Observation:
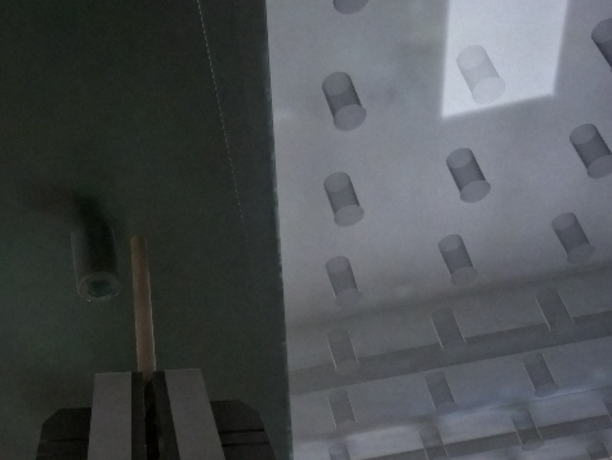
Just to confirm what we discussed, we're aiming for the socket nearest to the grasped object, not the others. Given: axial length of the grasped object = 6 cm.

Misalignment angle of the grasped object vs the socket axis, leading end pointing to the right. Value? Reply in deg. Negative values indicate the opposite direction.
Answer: +4.5

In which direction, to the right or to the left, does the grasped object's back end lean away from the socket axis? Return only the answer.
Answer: left

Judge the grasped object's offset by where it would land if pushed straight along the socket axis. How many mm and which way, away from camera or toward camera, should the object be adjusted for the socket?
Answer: 20.8 mm away from the camera.

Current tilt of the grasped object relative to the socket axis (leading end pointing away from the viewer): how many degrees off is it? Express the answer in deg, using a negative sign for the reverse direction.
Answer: +3.4

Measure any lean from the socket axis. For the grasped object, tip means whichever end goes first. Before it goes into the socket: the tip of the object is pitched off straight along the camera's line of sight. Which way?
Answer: Away from the lens
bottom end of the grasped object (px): x=138, y=239
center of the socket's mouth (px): x=99, y=288
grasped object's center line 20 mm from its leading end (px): x=144, y=332
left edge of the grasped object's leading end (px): x=130, y=240
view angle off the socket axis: 47.9 deg
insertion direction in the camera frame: [-0.12, -0.76, 0.64]
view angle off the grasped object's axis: 42.4 deg
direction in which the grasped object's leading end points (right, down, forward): [-0.04, -0.73, 0.68]
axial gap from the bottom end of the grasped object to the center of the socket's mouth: 0.98 cm
